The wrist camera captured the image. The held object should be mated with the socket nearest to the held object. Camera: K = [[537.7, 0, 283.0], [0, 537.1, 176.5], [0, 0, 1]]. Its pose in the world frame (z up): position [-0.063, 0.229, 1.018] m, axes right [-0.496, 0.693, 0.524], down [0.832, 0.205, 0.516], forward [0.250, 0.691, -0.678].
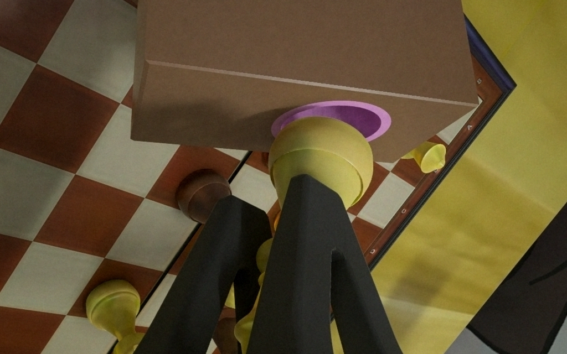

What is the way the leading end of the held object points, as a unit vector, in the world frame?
[-0.56, 0.44, -0.70]

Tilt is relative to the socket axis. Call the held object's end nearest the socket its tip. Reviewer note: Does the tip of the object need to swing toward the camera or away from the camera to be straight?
The tip needs to swing 24° toward the camera.

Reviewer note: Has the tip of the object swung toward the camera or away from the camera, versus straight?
The tip has swung 24° away from the camera.

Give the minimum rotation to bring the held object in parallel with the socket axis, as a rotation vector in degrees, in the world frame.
[-19, 4, 18]

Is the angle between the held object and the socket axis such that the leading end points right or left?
Right

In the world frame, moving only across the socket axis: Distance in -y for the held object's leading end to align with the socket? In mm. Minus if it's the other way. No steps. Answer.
-5.0

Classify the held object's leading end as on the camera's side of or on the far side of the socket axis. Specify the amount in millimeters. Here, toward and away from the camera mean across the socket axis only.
4.6 mm to the camera's side

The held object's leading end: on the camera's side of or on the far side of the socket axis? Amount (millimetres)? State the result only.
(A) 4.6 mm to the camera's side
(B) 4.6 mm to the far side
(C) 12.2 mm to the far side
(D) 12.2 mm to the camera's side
A
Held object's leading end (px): (323, 151)
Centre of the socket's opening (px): (330, 127)
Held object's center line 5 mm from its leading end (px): (320, 165)
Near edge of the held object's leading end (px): (325, 114)
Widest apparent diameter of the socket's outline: 101 px
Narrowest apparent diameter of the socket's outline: 40 px
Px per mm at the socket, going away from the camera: 1.5
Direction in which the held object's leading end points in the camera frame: [0.22, -0.74, 0.64]
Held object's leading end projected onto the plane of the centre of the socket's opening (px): (321, 121)
